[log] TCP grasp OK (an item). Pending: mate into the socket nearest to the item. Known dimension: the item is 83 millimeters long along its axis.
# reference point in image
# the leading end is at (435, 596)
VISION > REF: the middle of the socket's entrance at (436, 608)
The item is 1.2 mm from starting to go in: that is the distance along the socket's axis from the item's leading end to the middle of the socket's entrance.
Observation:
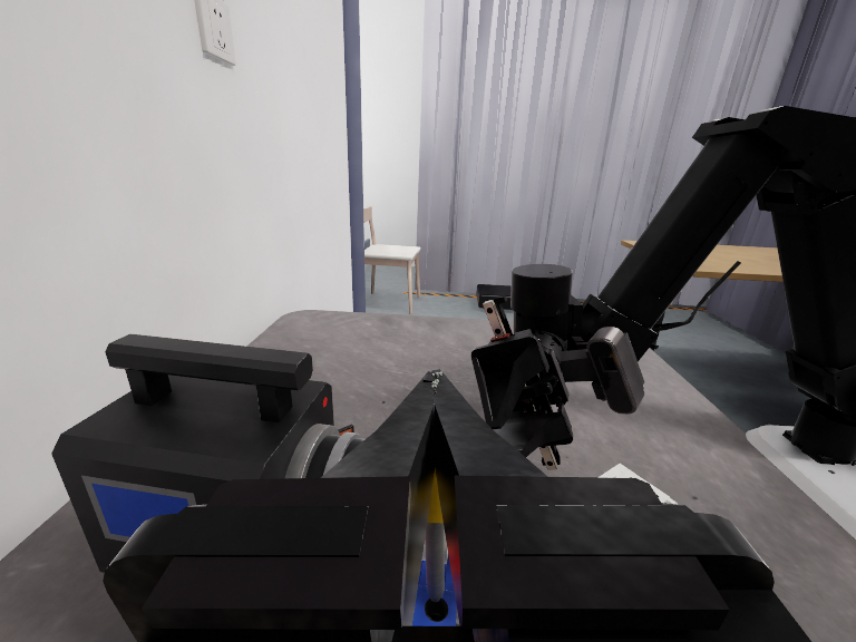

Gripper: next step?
Swing the item's top 3.1° right and 2.4° farther from the camera, pivoting on its leading end. Move the item 0.7 mm right and 3.6 mm closer to the camera. Then guide it straight in.
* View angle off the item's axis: 30.0°
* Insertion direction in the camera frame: [-0.04, 0.93, 0.37]
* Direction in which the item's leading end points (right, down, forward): [0.02, 0.91, 0.41]
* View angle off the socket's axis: 31.1°
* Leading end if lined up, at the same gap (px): (436, 606)
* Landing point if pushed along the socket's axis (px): (435, 598)
